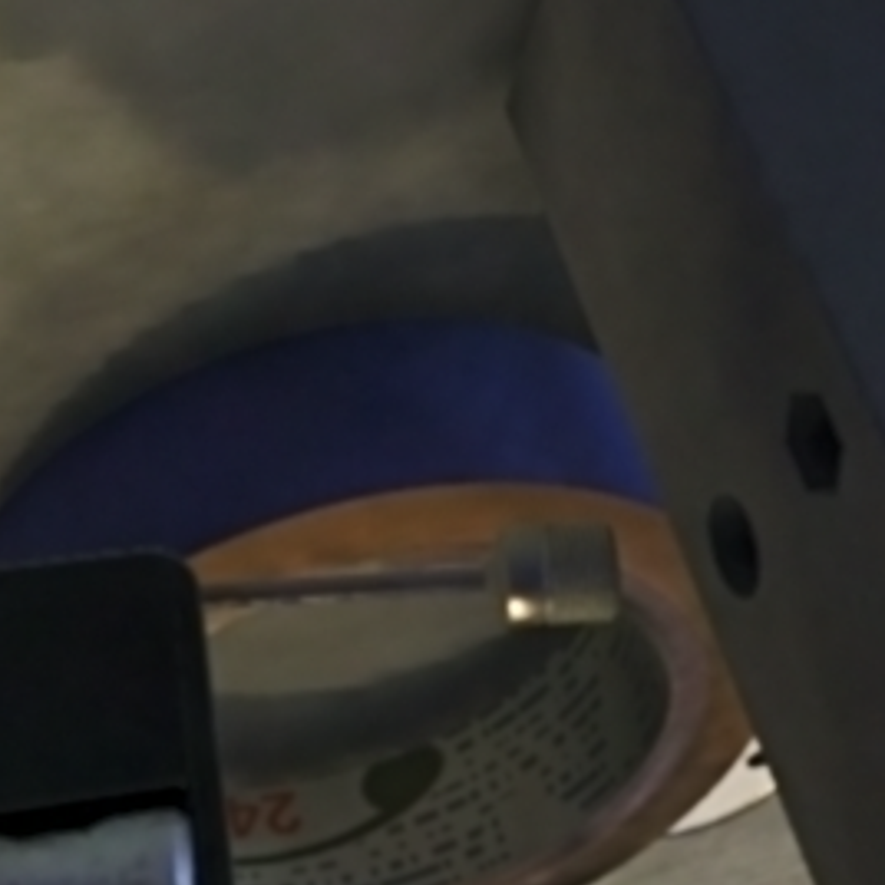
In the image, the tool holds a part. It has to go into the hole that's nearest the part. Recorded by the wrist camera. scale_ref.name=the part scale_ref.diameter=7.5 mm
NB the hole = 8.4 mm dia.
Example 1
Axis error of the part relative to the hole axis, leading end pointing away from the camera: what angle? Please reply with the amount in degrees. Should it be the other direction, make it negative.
-11
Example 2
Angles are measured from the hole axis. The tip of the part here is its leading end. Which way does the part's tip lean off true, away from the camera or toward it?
Toward
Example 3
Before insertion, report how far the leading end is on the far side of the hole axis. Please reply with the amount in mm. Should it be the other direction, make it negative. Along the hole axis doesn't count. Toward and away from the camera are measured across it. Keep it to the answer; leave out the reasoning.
-5
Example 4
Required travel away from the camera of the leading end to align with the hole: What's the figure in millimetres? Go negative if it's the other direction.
5
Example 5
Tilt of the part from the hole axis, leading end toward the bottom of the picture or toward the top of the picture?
down
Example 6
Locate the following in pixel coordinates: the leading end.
[611, 569]
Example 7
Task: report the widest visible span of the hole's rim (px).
109 px
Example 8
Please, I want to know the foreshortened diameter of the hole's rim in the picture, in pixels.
47 px
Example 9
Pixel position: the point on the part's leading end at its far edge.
[603, 572]
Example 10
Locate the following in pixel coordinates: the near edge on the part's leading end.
[620, 566]
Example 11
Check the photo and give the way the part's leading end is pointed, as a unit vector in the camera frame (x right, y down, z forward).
[0.99, -0.08, -0.09]
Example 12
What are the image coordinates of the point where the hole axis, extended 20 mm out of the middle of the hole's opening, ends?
[489, 593]
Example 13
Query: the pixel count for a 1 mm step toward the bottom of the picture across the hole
13.0
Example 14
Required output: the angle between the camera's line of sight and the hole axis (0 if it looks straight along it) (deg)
65°
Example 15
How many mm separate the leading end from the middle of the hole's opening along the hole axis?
12 mm
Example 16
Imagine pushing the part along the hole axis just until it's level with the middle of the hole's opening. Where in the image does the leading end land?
[763, 539]
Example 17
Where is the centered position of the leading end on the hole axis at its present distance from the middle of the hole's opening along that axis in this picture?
[586, 574]
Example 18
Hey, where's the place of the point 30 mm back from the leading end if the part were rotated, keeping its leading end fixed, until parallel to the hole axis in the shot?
[221, 646]
